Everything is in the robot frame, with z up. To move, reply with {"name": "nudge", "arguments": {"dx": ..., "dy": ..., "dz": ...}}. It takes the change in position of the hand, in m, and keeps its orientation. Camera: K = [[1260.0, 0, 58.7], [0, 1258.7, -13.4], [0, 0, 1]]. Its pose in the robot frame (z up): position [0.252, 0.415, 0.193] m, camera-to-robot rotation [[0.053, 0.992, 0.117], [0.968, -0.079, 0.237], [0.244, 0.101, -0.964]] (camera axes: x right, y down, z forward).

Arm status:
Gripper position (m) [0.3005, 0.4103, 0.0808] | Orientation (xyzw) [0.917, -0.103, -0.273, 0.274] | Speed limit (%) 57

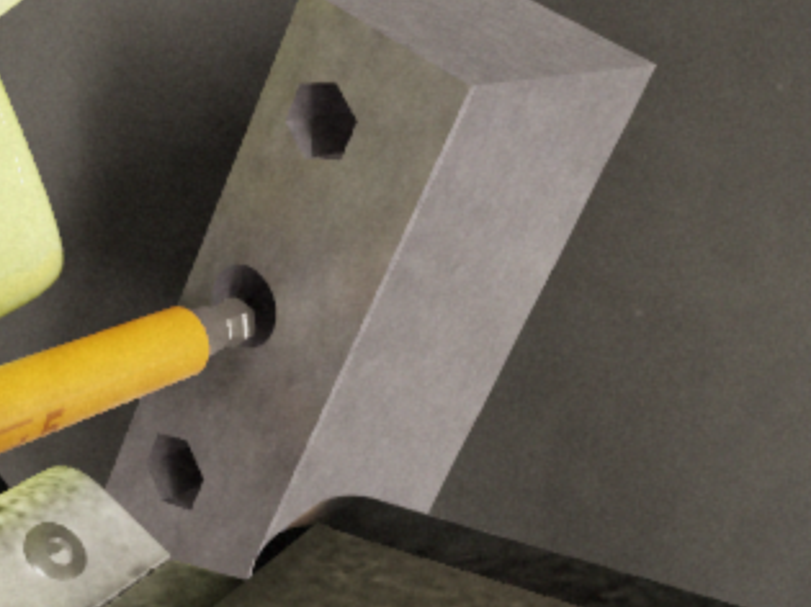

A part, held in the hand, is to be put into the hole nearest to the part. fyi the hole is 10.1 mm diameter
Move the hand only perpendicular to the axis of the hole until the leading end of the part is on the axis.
{"name": "nudge", "arguments": {"dx": -0.0013, "dy": -0.0001, "dz": -0.0004}}
